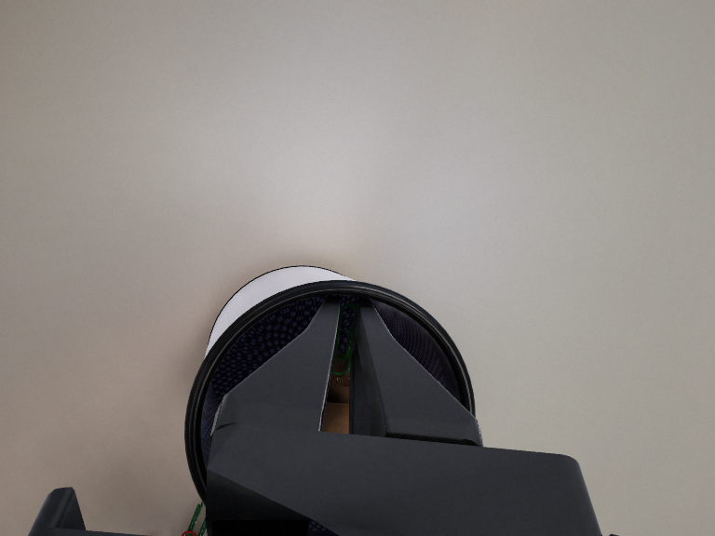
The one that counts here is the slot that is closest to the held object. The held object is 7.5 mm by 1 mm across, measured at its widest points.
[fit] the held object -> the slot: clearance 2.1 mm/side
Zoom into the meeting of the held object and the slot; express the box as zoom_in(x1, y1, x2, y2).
zoom_in(260, 300, 400, 440)
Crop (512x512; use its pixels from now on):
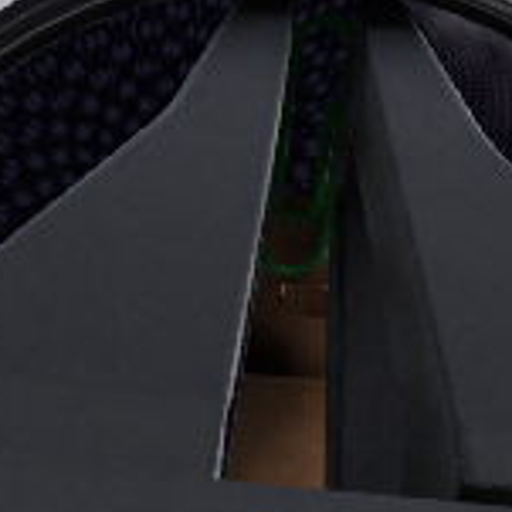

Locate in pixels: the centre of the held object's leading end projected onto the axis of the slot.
x=344, y=281

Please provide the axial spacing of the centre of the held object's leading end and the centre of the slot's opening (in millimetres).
2.4

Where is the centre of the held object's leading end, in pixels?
x=286, y=275

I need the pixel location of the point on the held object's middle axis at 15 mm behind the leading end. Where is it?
x=304, y=135

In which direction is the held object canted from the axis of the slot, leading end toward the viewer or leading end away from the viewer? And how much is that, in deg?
1 degree away

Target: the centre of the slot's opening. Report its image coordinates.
x=342, y=302

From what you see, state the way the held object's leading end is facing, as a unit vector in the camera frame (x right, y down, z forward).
[-0.12, 0.91, 0.40]

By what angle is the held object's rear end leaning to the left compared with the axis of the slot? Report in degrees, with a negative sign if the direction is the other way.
-1

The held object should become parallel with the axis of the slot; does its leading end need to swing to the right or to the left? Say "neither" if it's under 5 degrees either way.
neither

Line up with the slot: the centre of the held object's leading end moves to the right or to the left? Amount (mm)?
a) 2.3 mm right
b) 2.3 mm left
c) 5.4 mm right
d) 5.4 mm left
c

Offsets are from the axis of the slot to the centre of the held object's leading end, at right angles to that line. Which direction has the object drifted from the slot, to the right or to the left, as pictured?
It has drifted to the left.
